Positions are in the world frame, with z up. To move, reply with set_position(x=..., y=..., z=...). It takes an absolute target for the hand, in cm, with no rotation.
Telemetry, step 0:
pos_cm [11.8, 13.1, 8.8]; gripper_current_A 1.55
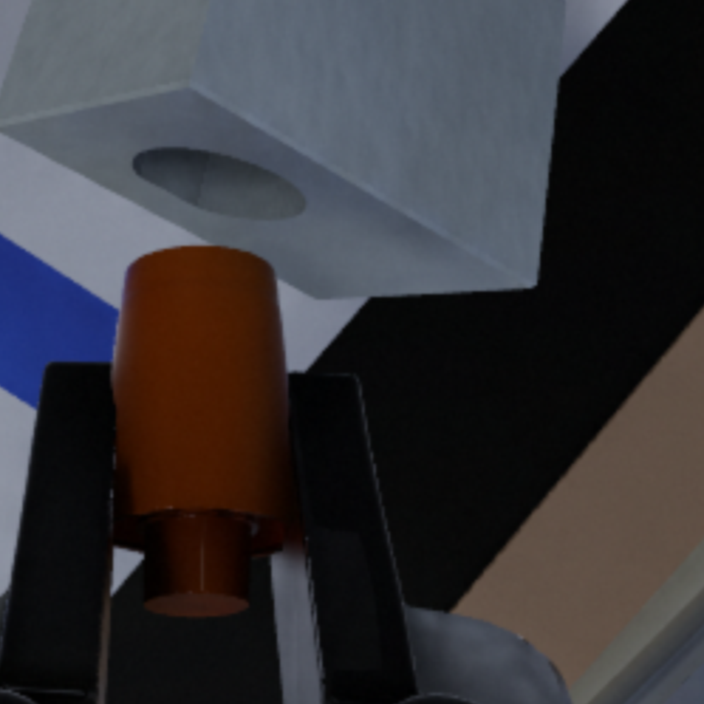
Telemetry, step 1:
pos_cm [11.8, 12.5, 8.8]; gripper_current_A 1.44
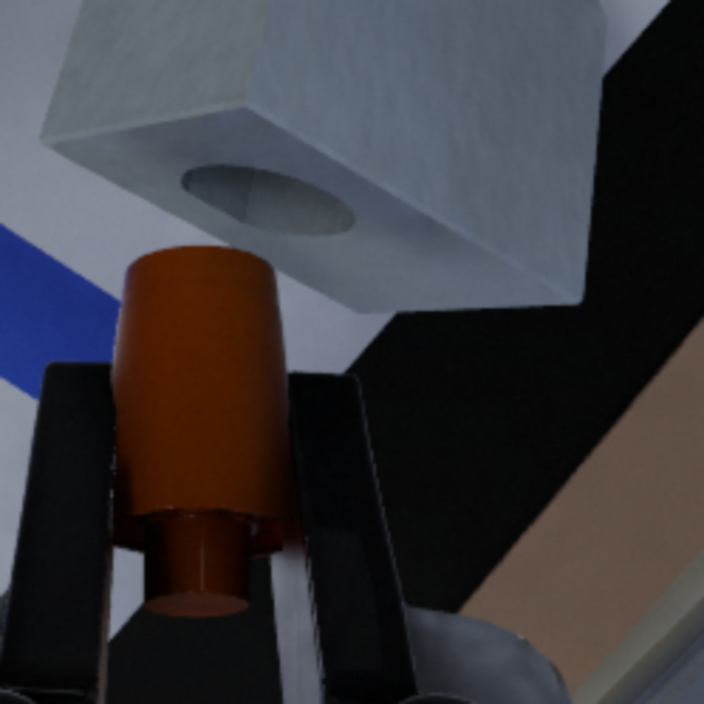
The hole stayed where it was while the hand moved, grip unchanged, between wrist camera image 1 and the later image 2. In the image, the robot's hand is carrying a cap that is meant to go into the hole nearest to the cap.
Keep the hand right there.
set_position(x=11.8, y=12.5, z=8.8)

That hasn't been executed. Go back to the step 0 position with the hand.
set_position(x=11.8, y=13.1, z=8.8)
